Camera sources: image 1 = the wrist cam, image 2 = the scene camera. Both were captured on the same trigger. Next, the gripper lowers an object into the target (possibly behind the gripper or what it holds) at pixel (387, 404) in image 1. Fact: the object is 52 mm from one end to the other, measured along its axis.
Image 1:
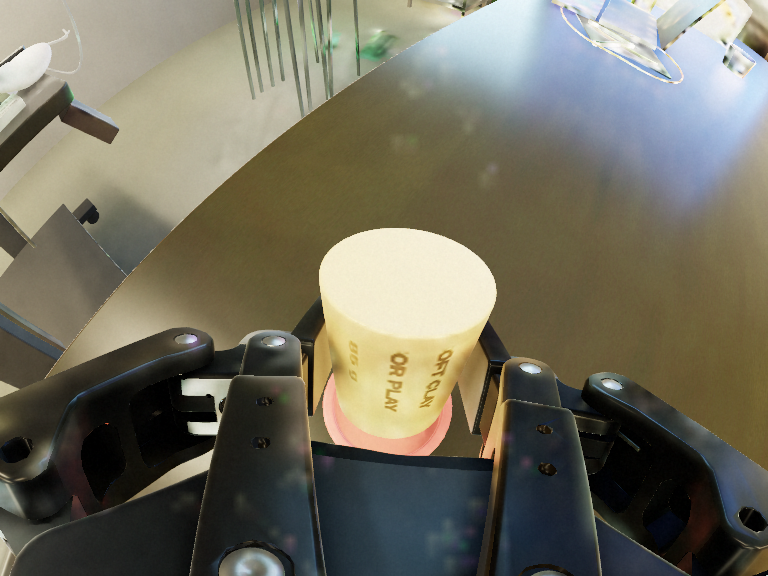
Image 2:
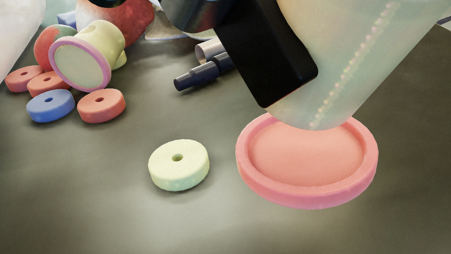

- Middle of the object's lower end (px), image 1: [390, 392]
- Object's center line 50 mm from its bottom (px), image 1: [408, 279]
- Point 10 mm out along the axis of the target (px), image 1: [388, 400]
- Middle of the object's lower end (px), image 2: [303, 87]
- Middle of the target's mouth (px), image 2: [303, 143]
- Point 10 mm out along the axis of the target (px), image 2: [304, 122]
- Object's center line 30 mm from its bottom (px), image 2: [336, 16]
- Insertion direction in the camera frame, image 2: [0.12, 0.80, 0.59]
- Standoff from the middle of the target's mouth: 25.4 mm
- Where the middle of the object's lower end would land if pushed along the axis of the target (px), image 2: [303, 143]
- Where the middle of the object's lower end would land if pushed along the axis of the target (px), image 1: [388, 405]
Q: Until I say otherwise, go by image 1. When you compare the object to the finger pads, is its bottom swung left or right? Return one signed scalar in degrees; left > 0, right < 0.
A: 0
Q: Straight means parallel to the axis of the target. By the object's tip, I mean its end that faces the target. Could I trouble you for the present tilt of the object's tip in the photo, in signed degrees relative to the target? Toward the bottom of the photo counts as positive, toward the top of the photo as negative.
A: +23°
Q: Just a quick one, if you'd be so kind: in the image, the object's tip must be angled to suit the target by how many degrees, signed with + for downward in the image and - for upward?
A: -23°
